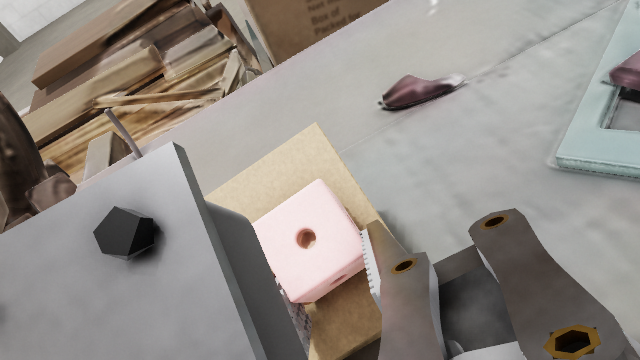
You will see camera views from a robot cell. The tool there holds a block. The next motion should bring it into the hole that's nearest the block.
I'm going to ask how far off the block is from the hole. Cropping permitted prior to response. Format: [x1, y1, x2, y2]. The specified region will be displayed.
[210, 130, 440, 360]
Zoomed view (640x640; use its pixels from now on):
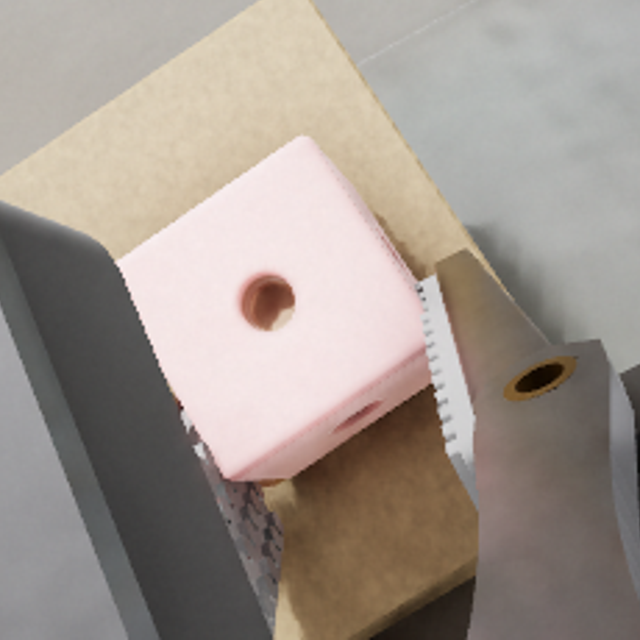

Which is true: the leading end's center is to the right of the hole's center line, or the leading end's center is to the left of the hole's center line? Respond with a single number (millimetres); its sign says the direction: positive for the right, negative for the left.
+2.4

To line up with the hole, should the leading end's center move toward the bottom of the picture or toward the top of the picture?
down

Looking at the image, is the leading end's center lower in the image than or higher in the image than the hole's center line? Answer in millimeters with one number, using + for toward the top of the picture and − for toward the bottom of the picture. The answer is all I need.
+0.9

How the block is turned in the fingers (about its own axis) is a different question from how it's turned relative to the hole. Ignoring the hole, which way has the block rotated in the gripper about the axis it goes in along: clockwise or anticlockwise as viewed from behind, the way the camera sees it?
anticlockwise

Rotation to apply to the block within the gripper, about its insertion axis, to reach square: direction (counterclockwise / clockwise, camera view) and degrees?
clockwise, 8°
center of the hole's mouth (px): (301, 335)
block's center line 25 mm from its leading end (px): (275, 307)
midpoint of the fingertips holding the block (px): (351, 416)
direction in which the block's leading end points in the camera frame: [0.21, 0.24, 0.95]
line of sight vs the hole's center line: 14°
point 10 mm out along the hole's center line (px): (284, 328)
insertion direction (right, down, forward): [0.23, 0.23, 0.95]

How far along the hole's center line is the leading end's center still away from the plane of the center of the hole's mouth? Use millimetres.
Hard to tell when looking along the axis: probably 0 to 7 mm. A side view would help.
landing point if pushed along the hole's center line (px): (319, 328)
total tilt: 1°
